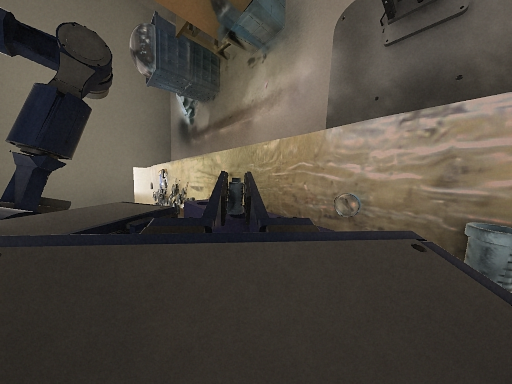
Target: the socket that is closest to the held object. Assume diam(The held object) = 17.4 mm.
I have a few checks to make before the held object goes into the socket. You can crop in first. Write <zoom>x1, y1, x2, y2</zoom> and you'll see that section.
<zoom>180, 150, 280, 250</zoom>
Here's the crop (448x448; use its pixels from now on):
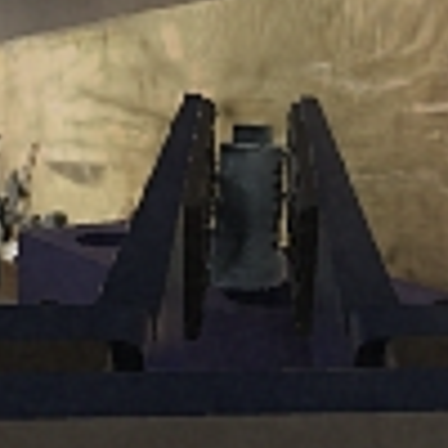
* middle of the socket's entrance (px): (268, 293)
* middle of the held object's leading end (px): (244, 277)
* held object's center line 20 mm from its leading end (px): (249, 187)
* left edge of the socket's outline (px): (222, 291)
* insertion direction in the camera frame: [-0.07, 0.99, 0.14]
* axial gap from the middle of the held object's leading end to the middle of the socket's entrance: 1 mm
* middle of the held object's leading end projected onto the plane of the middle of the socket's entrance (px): (244, 280)
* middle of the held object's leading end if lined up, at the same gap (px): (268, 289)
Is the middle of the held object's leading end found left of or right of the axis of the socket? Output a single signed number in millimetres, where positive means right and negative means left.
-5
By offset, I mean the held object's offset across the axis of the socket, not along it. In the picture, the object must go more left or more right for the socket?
More right
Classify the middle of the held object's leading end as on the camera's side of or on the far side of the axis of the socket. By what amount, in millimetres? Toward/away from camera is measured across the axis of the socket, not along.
Can't tell exactly from this view: somewhere between 5 mm to the far side and 19 mm to the far side. A closer look or another angle would help.
